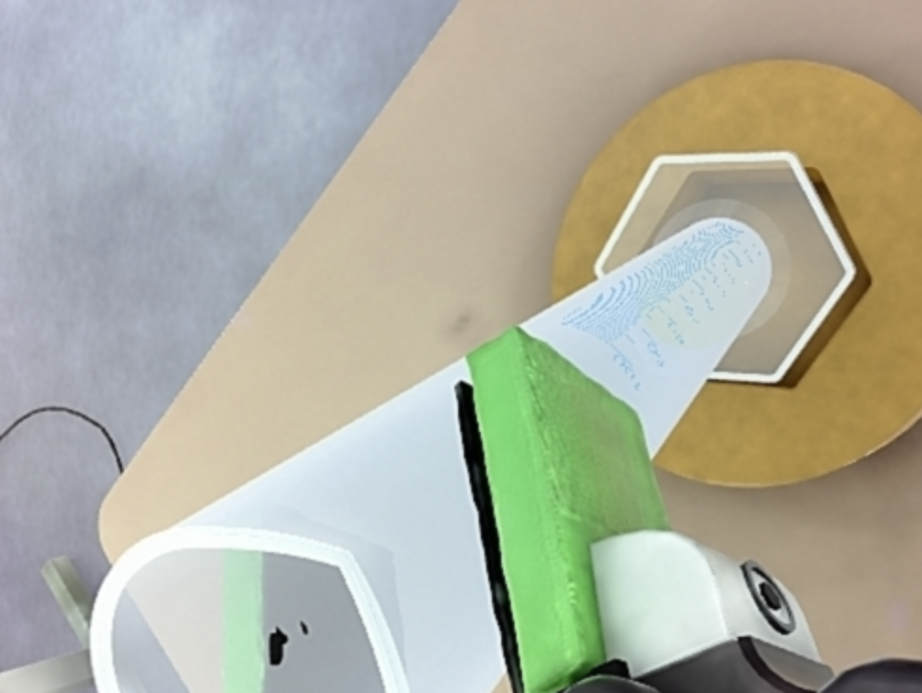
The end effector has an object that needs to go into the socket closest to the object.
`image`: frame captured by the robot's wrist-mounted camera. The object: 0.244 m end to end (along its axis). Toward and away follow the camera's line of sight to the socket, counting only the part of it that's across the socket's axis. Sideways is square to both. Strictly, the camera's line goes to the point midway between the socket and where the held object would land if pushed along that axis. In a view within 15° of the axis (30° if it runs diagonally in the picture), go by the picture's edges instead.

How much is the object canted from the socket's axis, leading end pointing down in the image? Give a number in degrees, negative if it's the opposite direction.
-11

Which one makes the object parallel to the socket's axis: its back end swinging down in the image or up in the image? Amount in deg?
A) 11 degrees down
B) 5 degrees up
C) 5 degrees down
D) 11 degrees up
D

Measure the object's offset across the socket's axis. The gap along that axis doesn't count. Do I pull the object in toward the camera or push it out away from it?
Pull it in toward the camera, 1.6 mm.

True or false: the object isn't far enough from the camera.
False

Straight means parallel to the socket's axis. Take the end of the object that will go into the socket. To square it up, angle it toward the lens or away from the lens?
Toward the lens
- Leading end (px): [719, 269]
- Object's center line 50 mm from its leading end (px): [687, 298]
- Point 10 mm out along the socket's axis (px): [732, 275]
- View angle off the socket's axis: 16 degrees
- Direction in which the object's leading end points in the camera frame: [0.40, -0.32, 0.86]
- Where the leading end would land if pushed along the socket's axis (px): [736, 275]
